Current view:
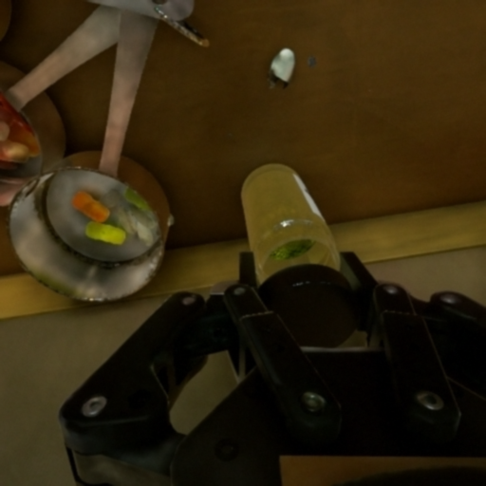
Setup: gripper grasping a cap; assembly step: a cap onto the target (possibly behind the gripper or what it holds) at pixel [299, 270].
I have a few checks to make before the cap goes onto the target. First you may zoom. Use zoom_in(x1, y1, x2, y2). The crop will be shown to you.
zoom_in(220, 210, 380, 370)
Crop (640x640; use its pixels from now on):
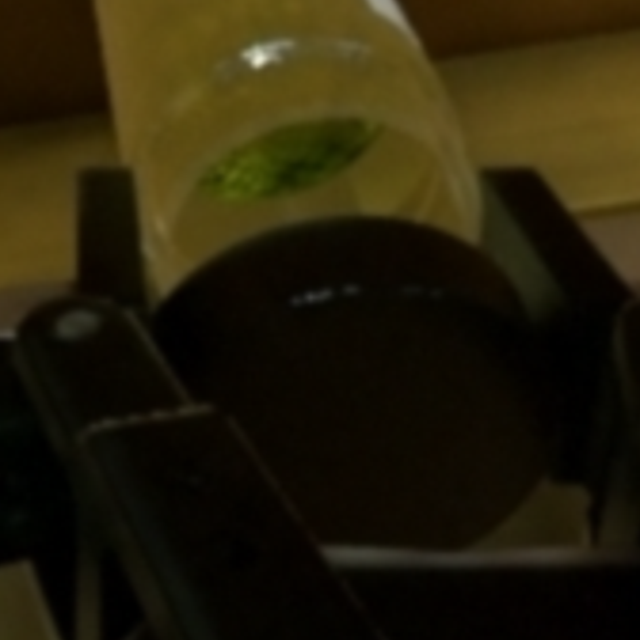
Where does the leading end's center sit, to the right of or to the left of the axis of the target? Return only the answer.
left
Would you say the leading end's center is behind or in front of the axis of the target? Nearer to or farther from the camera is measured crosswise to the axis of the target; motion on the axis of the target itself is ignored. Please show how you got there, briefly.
Leading end at (329, 371), target at (317, 242)
Gap along the axis ≈ 13.5 mm
Pushed straight on, it lands at (304, 293)
Its miss has a component of 44.8 px away from the viewer
Scale that way ≈ 6.47 px/mm
Offset = 44.8 / 6.47 = 6.9 mm
Answer: behind
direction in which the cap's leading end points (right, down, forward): [-0.04, -0.55, 0.83]
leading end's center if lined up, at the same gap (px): (344, 319)
